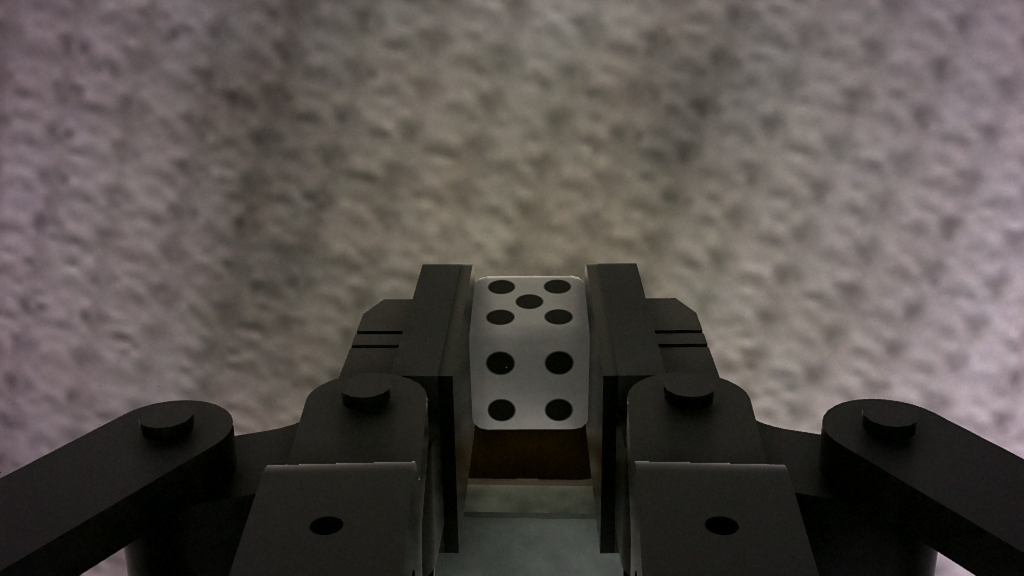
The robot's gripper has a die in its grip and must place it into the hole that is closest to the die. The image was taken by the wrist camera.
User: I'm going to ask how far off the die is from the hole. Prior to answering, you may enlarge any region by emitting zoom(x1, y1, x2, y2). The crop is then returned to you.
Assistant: zoom(330, 186, 720, 576)
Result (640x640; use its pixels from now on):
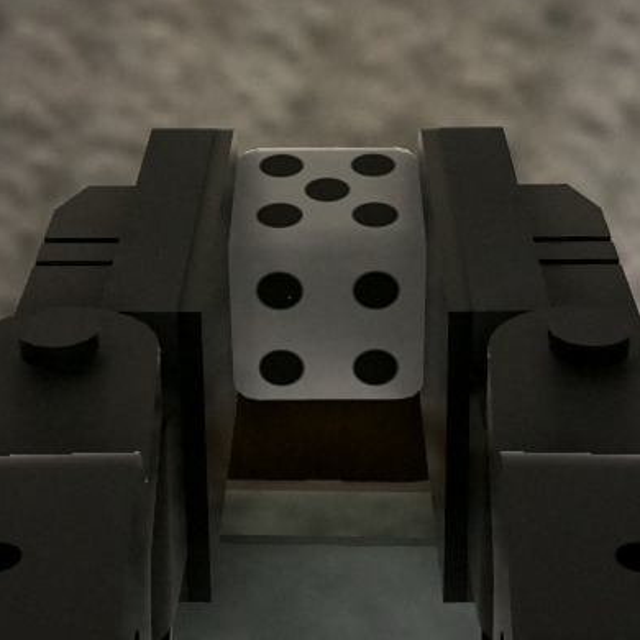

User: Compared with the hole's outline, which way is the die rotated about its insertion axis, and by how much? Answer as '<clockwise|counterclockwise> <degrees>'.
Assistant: counterclockwise 2

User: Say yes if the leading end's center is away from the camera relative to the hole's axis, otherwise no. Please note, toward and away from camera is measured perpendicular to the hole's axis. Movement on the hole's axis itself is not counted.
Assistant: No

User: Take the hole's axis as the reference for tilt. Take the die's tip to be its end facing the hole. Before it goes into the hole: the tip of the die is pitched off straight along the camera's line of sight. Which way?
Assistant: Away from the lens

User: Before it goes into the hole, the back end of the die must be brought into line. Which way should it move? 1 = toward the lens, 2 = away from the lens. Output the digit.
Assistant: 2
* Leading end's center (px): (328, 350)
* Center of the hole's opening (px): (325, 431)
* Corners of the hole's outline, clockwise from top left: (222, 385), (436, 387), (441, 482), (201, 479)
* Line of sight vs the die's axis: 53°
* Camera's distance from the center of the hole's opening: 16.9 cm
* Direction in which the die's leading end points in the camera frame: [0.02, 0.85, 0.52]
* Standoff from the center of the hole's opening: 9 mm
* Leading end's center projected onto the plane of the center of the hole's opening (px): (329, 452)
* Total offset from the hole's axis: 4 mm
